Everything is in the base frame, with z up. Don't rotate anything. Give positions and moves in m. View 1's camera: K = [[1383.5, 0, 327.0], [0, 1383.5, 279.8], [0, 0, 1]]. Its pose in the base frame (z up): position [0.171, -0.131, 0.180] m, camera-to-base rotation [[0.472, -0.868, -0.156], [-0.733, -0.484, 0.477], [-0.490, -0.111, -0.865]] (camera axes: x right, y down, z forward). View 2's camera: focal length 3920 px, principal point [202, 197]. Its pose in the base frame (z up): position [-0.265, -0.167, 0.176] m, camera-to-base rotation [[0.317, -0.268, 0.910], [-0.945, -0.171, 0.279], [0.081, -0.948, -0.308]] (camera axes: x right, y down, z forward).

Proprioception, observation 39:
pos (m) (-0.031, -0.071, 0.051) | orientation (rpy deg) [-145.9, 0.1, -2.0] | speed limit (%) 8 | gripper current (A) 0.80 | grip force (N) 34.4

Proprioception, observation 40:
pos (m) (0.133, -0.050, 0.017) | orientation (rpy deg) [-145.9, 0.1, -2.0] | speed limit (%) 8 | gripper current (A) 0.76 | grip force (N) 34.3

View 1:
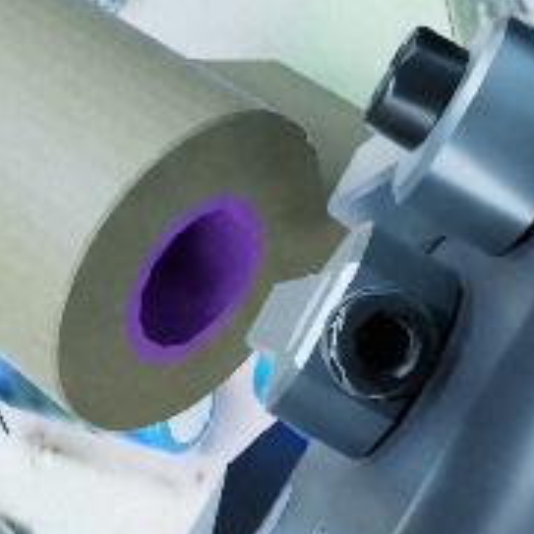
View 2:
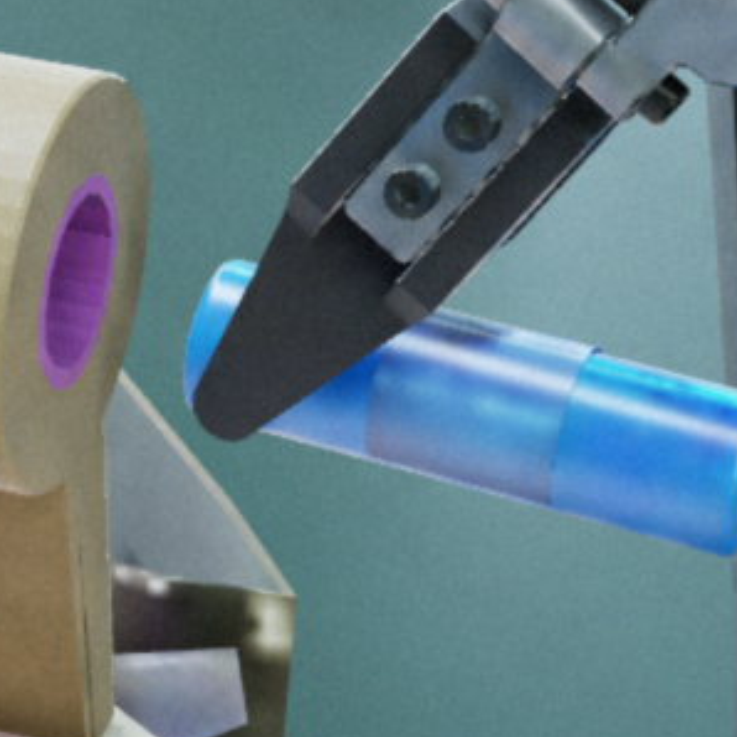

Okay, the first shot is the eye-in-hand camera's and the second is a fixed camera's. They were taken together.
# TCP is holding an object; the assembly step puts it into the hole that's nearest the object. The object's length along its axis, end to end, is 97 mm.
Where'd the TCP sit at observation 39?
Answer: (-0.031, -0.071, 0.051)
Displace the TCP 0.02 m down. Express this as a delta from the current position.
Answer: (0.000, 0.000, -0.020)
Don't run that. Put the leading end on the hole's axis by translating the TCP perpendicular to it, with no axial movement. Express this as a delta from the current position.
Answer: (0.000, 0.000, 0.003)
